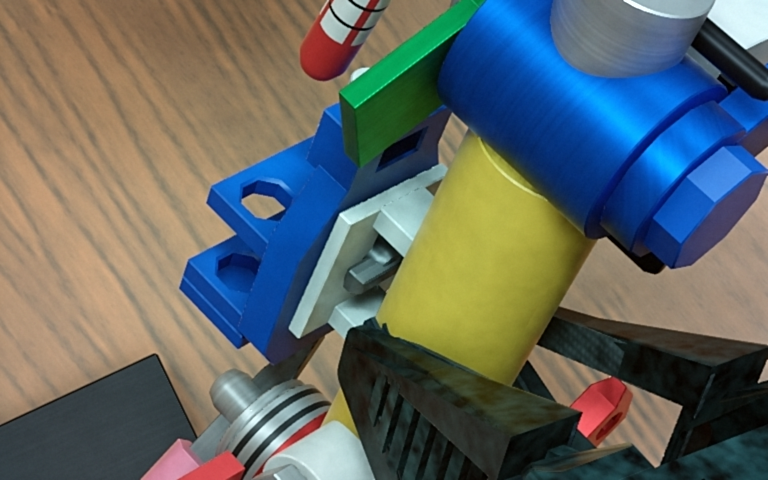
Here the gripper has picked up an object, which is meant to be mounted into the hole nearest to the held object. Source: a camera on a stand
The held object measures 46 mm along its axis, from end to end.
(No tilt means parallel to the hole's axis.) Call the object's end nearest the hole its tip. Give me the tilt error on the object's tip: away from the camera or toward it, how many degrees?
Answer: Away from the camera, 6°

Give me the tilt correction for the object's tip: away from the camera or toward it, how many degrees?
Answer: Toward the camera, 6°

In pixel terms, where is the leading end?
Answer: (317, 66)

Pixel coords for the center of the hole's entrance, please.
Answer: (268, 198)

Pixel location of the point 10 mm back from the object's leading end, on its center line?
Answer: (339, 31)

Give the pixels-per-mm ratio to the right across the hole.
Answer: 5.4

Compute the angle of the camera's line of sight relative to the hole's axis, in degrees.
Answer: 46

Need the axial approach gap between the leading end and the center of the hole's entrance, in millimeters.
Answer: 34.1

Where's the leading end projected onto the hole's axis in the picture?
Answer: (317, 66)

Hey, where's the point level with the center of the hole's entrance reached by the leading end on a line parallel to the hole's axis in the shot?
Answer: (268, 198)

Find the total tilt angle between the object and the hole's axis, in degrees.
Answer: 10
